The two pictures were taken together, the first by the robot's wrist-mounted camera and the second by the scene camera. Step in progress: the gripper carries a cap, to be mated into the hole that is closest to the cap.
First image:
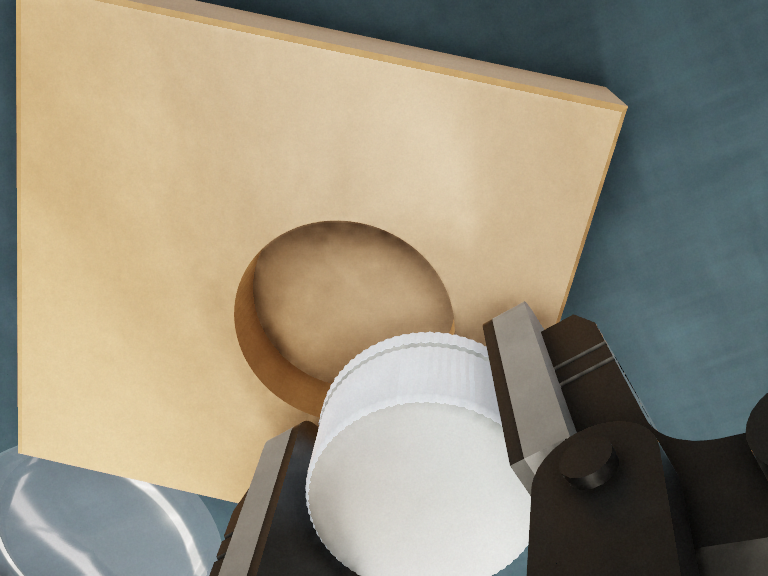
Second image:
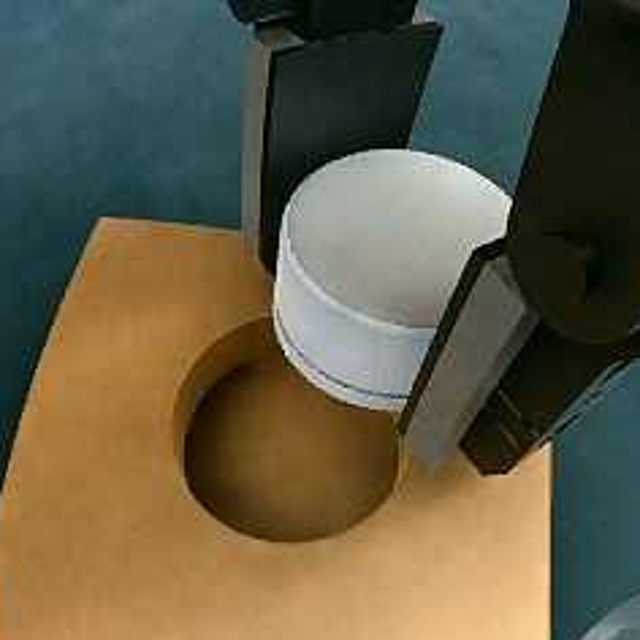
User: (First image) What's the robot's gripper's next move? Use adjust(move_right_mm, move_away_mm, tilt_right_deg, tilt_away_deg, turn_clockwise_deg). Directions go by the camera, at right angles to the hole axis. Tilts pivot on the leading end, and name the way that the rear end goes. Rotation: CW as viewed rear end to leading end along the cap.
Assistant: adjust(-15.8, -10.4, -4, 0, 0)
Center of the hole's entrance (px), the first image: [342, 326]
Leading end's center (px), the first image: [427, 426]
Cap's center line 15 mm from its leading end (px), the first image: [429, 490]
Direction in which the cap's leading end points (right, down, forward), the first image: [0.04, -0.39, 0.92]
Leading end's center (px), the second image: [388, 312]
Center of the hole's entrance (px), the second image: [292, 419]
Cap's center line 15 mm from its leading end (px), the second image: [411, 238]
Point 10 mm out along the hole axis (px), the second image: [294, 386]
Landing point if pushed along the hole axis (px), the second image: [380, 333]
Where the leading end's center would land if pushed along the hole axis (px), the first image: [429, 406]

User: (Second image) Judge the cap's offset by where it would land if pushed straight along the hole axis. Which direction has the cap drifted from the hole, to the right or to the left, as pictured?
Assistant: It has drifted to the right.

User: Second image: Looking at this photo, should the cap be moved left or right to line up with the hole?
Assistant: It should be moved left.

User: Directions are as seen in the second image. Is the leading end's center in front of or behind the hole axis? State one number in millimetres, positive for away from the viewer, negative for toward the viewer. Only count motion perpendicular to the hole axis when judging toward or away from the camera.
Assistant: +16.2

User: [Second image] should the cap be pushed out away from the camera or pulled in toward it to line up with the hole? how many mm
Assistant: pulled in toward the camera, 16.2 mm
